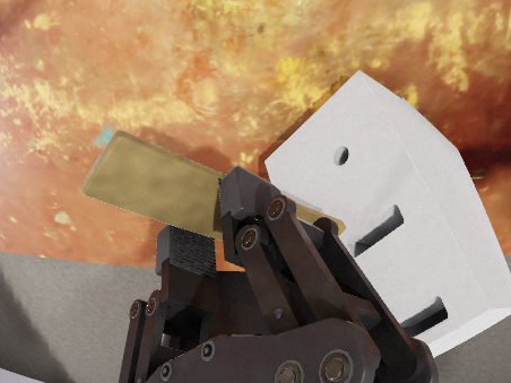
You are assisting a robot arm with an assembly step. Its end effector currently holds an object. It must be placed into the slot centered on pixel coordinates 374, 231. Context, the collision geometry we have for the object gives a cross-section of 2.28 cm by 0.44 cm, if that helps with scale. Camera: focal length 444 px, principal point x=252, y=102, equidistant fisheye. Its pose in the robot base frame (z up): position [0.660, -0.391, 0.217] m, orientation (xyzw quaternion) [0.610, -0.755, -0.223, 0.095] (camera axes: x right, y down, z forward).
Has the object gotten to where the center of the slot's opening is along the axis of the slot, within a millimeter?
No
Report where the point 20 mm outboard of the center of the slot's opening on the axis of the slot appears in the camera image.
x=343, y=223
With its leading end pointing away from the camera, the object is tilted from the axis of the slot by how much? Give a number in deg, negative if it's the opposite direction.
0
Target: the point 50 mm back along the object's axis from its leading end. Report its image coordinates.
x=228, y=211
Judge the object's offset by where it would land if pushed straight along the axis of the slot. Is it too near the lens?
No
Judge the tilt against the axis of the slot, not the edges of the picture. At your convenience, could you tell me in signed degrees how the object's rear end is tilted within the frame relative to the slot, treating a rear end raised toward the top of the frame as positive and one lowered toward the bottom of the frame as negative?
+3°
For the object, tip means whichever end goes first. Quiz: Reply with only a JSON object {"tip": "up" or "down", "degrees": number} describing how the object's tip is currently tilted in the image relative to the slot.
{"tip": "down", "degrees": 3}
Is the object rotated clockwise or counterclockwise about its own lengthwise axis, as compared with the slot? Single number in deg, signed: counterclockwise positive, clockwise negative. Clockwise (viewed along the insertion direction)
+11
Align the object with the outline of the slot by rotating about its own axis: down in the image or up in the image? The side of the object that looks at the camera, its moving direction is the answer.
Down
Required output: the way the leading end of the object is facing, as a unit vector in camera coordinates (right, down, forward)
[0.74, 0.41, 0.54]
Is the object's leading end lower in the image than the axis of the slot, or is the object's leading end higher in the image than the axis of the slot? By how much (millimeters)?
Lower, 8.8 mm
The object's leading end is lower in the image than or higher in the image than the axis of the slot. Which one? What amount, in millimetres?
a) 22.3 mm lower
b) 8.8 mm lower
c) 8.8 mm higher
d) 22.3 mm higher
b
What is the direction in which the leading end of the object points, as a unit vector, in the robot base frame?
[-0.76, -0.53, -0.39]
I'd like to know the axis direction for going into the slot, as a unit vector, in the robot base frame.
[-0.72, -0.55, -0.42]
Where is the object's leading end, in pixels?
x=326, y=243
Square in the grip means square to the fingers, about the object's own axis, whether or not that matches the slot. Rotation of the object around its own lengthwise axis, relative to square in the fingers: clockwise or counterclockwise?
Counterclockwise
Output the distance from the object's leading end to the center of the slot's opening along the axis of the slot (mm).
13.1 mm
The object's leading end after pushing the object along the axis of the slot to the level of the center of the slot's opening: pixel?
x=347, y=247
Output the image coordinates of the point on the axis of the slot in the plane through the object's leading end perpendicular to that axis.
x=354, y=226
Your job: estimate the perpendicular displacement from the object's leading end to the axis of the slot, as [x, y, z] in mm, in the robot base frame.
[8.4, -11.9, 1.3]
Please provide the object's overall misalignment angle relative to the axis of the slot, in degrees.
3°
